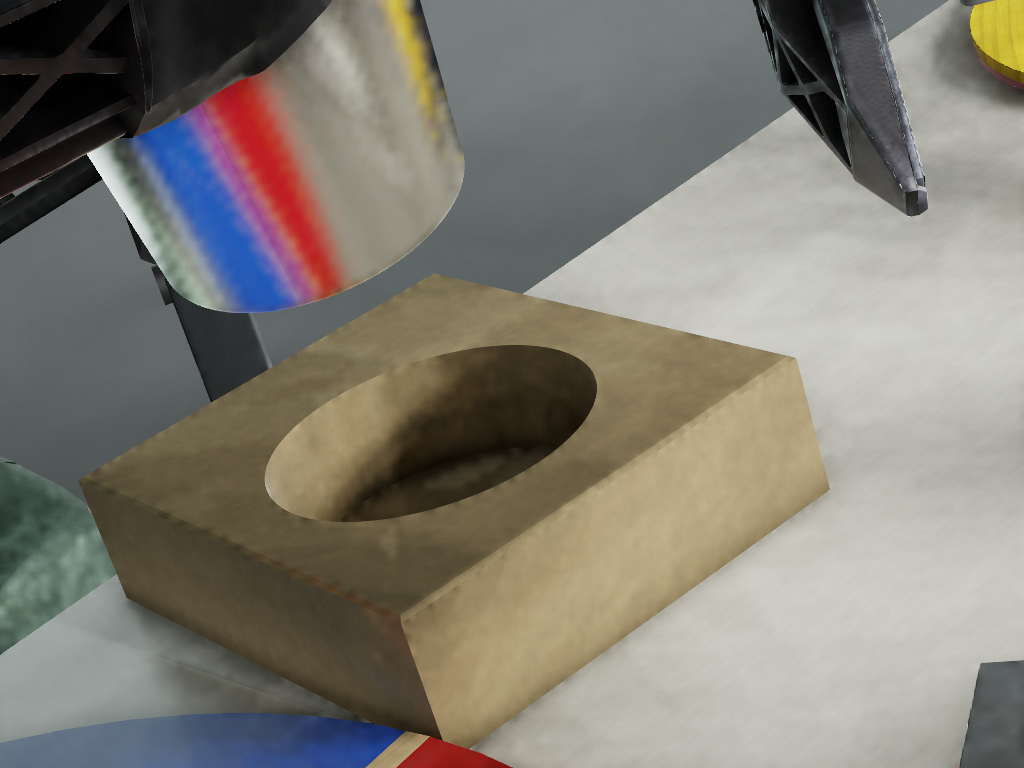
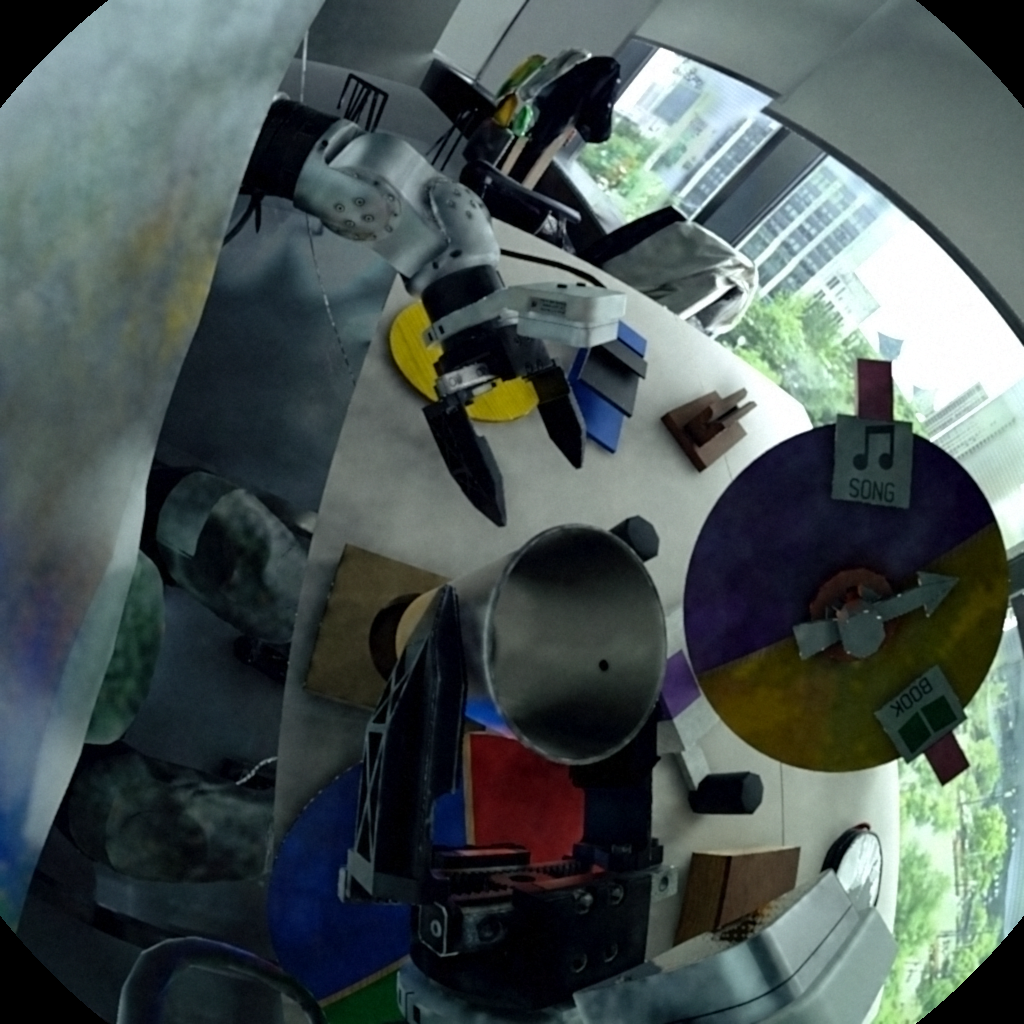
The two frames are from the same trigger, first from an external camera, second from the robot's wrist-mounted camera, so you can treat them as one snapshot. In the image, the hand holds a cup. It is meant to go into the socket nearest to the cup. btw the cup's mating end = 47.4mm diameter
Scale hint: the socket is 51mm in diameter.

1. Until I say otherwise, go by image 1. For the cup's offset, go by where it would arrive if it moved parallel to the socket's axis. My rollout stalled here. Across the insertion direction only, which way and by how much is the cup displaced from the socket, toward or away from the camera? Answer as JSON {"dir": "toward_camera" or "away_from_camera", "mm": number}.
{"dir": "toward_camera", "mm": 4.3}
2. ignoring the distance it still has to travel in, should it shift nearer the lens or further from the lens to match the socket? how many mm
further from the lens, 4.3 mm
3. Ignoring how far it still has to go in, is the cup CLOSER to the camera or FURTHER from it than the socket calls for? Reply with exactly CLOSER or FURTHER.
CLOSER
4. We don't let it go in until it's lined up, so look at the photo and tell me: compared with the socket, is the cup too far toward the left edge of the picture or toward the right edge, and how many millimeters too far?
Toward the left edge, 5.6 mm
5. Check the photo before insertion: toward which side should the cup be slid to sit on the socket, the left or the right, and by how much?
The right, 5.6 mm
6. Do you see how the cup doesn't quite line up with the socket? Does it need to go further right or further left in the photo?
It needs to go further right.
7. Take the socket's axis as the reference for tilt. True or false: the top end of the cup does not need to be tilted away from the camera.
False
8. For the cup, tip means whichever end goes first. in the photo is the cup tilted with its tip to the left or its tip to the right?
right
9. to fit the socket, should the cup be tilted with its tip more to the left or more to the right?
left
